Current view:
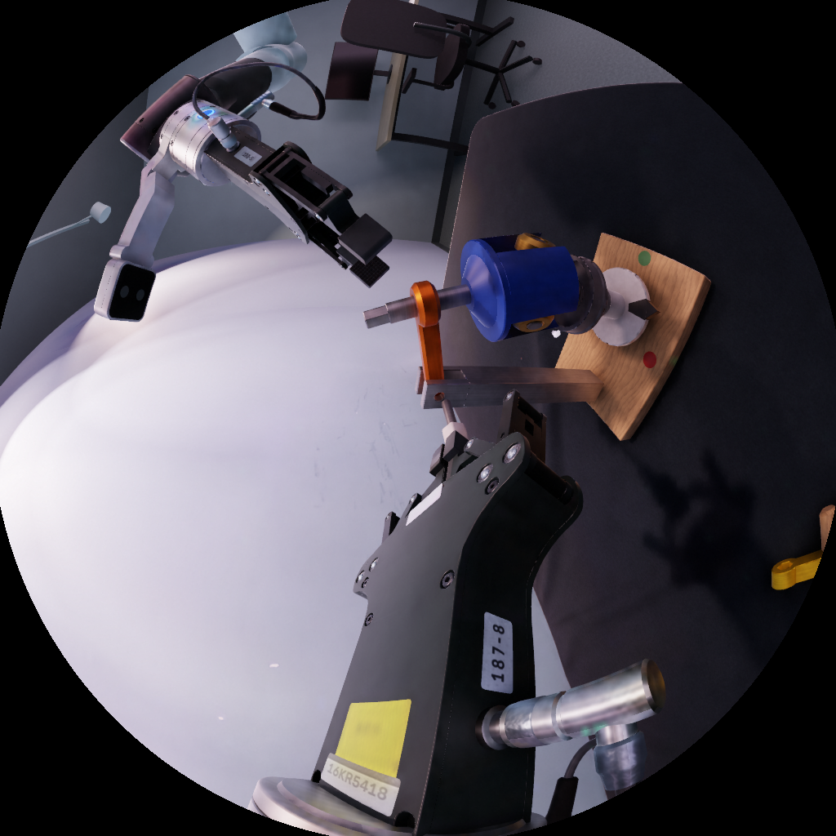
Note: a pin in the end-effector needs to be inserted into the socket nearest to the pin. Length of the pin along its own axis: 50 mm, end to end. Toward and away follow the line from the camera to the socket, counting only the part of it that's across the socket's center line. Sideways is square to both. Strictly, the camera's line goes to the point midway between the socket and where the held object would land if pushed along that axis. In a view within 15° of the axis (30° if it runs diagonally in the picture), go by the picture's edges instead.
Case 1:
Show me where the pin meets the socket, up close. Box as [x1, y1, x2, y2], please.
[380, 360, 480, 460]
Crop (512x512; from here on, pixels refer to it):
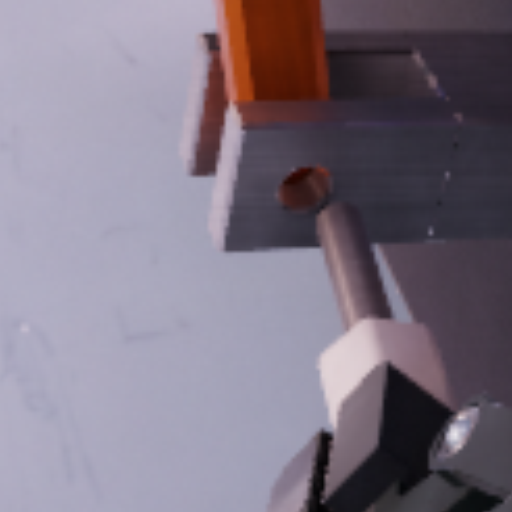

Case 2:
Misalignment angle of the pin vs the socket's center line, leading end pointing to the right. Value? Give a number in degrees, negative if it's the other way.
+6

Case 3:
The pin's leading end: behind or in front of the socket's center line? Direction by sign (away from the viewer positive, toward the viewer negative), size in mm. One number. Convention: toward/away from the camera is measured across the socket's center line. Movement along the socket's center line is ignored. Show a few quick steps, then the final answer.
Leading end at (338, 218), socket at (304, 189)
Gap along the axis ≈ 4.2 mm
Pushed straight in, it lands at (328, 197)
Its miss has a component of 17.9 px away from the viewer
Scale that way ≈ 5.85 px/mm
Offset = 17.9 / 5.85 = 3.1 mm
Answer: +3.1

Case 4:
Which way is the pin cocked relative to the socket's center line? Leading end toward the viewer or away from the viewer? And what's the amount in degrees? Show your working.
Leading end at (338, 218)
20 mm back along its center line: (366, 316)
If it were straight, that would be at (390, 326)
The difference has a component of 16.5 px toward the viewer
At about 5.84 px/mm, that's 16.5 / 5.84 = 2.8 mm
Its tail end leans asin(2.8 / 20) = 8° that way, so its leading end points away from the viewer
Answer: Away, 8 degrees
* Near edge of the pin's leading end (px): (330, 200)
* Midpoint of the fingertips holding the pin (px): (400, 457)
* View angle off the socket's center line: 42 degrees
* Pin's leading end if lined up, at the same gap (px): (314, 210)
